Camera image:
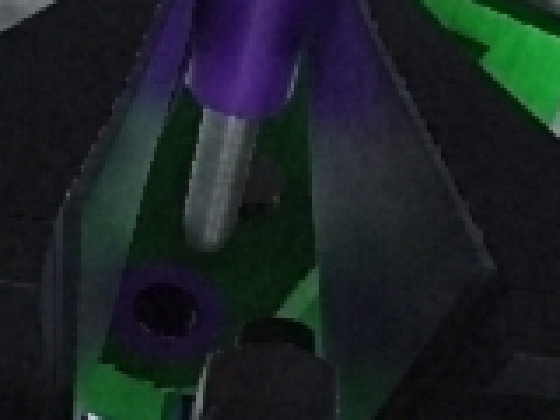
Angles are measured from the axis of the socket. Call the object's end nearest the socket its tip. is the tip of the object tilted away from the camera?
no
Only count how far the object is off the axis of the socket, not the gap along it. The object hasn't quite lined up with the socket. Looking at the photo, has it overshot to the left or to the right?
It has overshot to the right.
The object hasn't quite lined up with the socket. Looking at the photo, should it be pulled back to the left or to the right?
It should be pulled back to the left.
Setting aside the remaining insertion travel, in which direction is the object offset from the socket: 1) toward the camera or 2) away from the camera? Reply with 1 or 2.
2
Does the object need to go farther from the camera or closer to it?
Closer to the camera, by 13.6 mm.
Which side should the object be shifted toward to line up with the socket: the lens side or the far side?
the lens side
